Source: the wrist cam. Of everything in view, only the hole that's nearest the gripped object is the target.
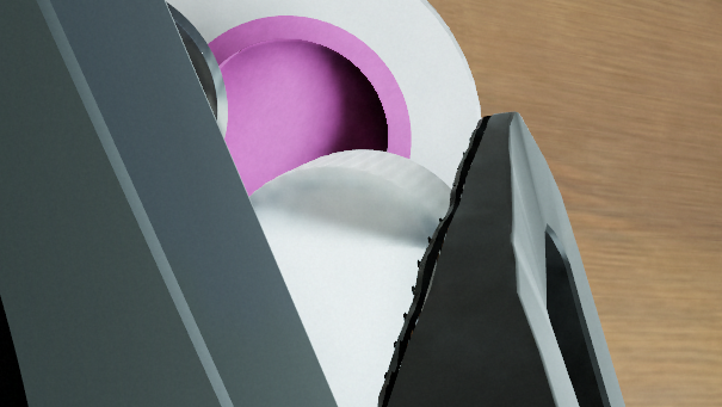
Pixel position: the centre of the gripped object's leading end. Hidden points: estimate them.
(366, 268)
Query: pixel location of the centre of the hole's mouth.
(288, 139)
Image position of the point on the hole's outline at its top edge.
(286, 38)
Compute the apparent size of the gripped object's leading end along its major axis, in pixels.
242 px
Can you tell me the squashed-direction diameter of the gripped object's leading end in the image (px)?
228 px
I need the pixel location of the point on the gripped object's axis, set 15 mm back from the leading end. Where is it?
(333, 297)
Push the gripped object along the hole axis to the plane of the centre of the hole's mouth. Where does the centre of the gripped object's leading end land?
(374, 205)
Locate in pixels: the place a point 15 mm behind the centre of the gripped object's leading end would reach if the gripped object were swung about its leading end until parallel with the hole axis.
(361, 307)
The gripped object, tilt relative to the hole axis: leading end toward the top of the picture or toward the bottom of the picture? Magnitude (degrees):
down, 3.6°
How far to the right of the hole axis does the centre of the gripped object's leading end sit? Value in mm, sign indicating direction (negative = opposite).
+13.3
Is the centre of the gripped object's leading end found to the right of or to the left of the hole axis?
right
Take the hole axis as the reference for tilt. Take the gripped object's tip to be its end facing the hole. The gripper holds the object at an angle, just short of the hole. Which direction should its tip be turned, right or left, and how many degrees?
Left, 11.9 degrees
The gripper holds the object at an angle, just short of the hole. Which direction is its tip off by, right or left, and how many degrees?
Right, 11.9 degrees
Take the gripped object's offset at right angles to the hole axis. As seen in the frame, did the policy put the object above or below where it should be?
Below
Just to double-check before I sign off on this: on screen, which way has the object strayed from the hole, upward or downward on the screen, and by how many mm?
Downward, 10.5 mm
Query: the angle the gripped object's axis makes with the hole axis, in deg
12.5°
